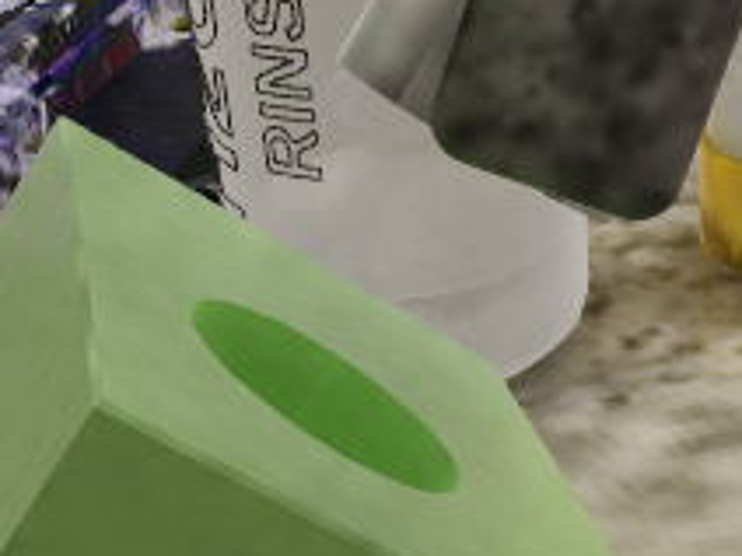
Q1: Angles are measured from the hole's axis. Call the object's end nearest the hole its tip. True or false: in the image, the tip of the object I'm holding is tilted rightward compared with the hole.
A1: True
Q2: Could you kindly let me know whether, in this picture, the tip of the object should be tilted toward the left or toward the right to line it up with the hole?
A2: The tip should be tilted toward the left.
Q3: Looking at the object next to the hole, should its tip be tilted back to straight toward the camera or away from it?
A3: Its tip should be tilted back away from the camera.
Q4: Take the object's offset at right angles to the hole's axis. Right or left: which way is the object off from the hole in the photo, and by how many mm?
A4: Left, 2 mm
